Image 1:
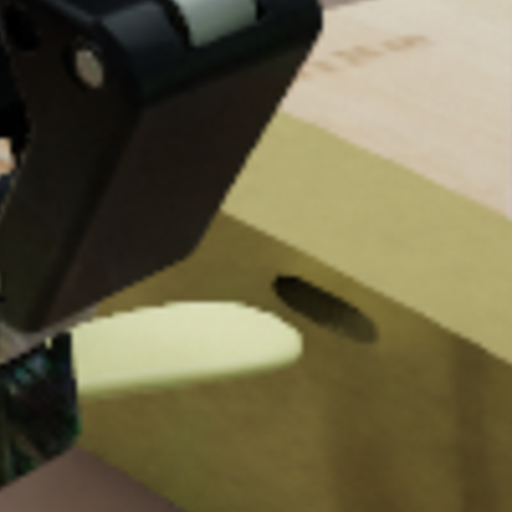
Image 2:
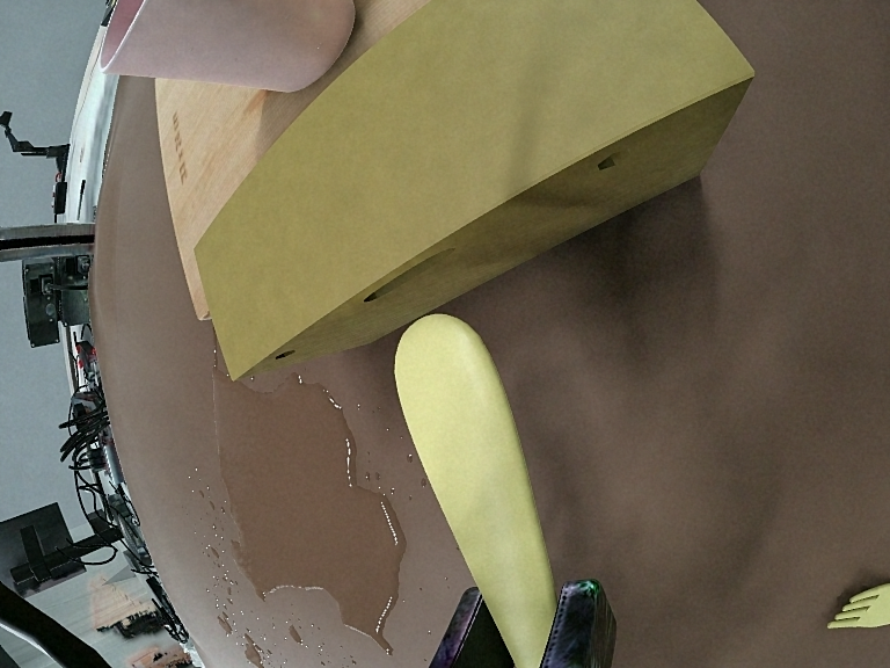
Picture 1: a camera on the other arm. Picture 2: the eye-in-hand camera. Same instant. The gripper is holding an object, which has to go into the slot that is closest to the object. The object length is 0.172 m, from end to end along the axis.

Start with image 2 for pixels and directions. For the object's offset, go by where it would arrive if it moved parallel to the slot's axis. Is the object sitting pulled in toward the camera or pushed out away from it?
Pushed out away from the camera, 3 mm.

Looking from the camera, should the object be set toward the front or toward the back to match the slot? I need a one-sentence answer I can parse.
It should be set toward the front.

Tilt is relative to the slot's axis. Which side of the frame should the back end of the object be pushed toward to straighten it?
Right

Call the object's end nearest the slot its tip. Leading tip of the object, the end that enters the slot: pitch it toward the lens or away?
Toward the lens

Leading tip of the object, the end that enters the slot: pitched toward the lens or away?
Away

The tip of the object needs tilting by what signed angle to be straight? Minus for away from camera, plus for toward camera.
+7.8°
